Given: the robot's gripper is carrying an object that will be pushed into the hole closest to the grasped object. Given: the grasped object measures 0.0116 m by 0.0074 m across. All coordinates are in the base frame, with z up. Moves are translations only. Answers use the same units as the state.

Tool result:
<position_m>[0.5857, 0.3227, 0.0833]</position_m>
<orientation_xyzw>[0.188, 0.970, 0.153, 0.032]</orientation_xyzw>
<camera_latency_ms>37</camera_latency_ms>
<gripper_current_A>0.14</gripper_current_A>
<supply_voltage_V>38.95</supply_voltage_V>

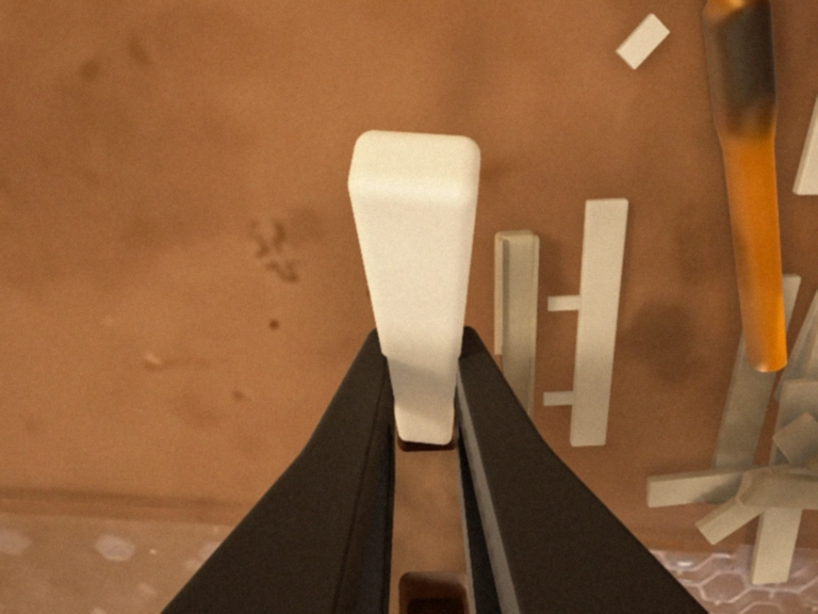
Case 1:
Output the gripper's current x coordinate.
0.5857
